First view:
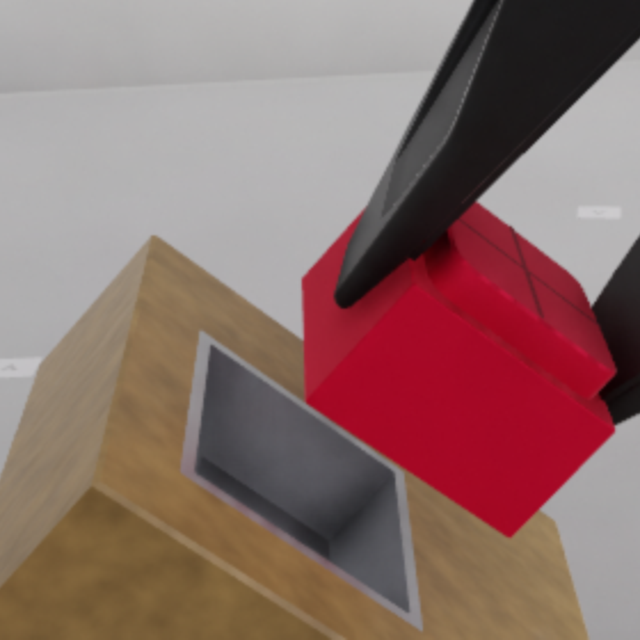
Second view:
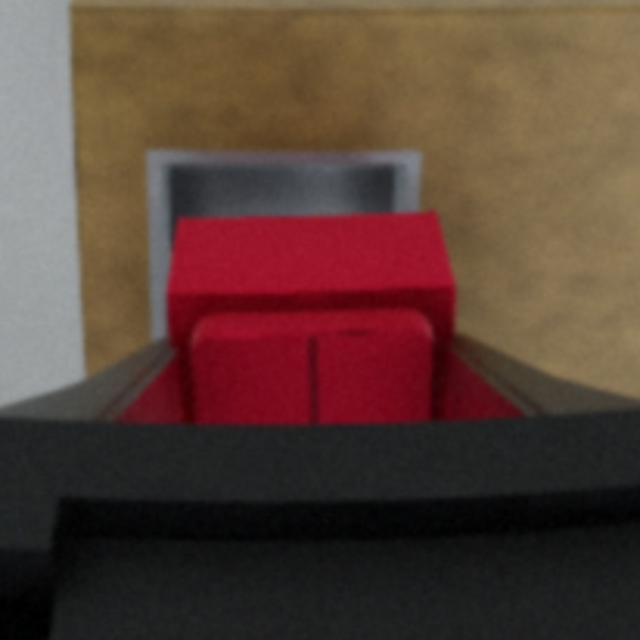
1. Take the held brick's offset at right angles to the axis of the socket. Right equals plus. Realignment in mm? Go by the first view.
-2.9 mm
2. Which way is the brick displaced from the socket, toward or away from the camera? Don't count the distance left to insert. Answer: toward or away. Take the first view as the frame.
away
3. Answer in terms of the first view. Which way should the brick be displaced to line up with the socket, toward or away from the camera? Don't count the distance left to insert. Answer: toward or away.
toward
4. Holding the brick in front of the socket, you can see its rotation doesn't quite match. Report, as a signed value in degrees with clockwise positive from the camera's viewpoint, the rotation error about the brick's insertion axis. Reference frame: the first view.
-2 degrees
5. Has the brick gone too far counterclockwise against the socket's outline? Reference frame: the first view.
Yes
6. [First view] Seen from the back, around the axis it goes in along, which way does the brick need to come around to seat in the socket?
Clockwise
